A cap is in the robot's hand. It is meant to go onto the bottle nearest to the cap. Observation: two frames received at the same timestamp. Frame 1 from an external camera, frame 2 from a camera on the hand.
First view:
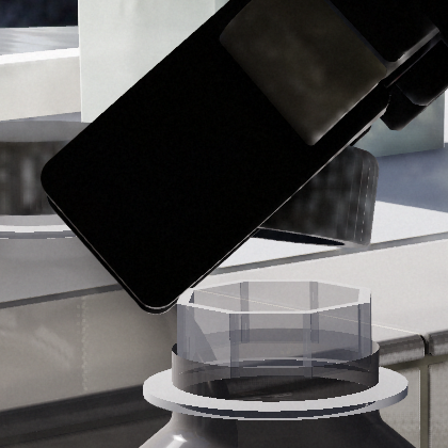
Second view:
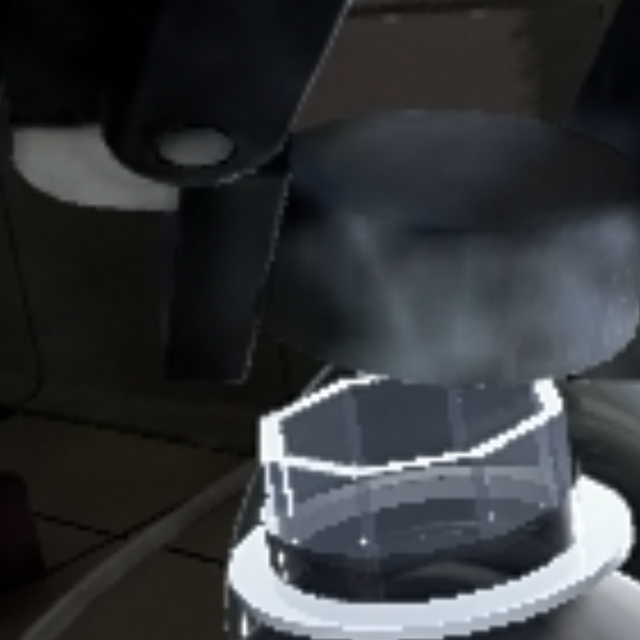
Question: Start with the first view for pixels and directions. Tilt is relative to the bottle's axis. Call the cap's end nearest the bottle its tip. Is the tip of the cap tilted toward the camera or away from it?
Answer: toward
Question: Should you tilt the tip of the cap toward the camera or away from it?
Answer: away
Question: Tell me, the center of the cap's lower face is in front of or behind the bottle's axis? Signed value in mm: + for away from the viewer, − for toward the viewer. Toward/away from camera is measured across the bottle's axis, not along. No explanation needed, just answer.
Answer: 3.9
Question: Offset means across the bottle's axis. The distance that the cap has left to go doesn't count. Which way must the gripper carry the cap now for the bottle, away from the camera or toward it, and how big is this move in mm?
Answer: Toward the camera, 3.9 mm.
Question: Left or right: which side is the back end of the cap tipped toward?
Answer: Right
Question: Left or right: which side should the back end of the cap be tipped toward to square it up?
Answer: Left
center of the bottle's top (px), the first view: (274, 295)
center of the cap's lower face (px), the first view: (247, 231)
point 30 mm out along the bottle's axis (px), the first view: (272, 46)
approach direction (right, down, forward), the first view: [0.01, 0.99, 0.17]
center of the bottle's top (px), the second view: (406, 414)
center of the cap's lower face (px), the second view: (439, 306)
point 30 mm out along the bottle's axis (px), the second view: (351, 23)
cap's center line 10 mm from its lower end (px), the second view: (453, 182)
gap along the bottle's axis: 7.1 mm
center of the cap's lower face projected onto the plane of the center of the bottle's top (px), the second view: (450, 392)
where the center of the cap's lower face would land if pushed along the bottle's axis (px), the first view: (247, 289)
